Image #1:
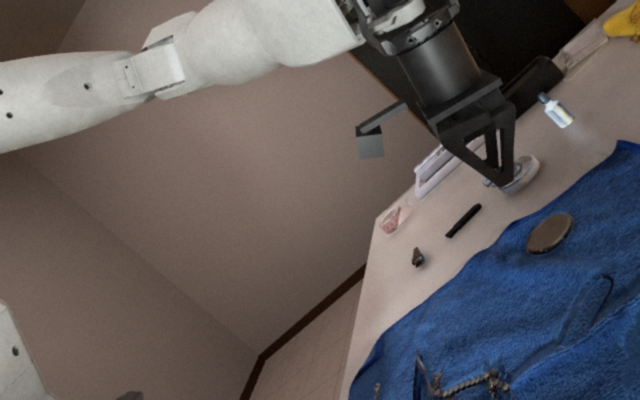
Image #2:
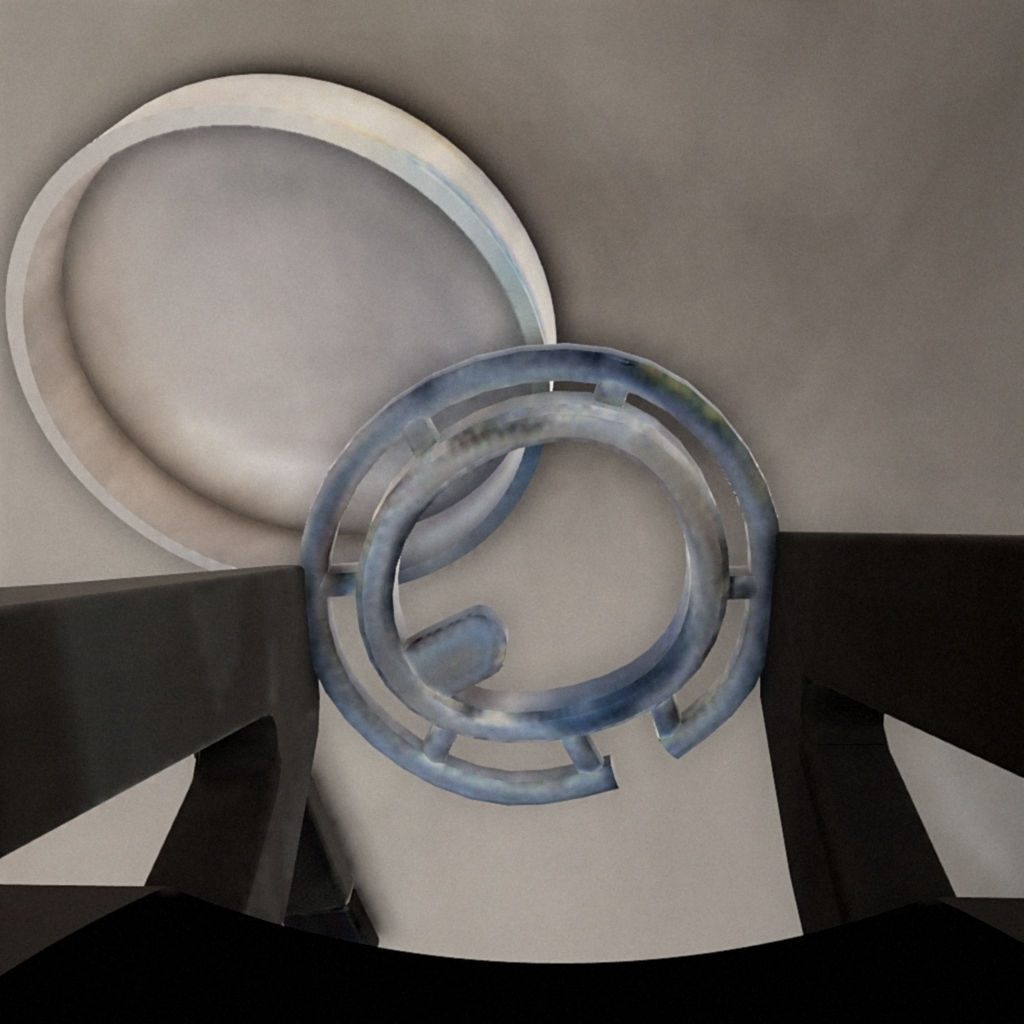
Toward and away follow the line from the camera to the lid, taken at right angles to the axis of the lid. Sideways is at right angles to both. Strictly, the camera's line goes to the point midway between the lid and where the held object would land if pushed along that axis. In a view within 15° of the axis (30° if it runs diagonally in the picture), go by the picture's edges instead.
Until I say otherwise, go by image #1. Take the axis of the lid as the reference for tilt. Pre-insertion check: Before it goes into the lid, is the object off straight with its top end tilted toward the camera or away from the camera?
Its top end is tilted 6° toward the camera.

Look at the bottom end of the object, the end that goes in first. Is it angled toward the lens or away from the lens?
away

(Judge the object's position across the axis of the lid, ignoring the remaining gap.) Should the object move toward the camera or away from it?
away

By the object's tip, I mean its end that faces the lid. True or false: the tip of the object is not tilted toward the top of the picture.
True

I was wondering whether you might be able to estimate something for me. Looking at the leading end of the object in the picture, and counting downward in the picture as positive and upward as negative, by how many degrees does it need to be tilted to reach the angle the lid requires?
-14°

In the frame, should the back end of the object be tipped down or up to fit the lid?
down

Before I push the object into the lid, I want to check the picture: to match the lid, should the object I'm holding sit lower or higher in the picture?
higher

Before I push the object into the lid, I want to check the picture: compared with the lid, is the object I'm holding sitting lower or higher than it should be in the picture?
lower
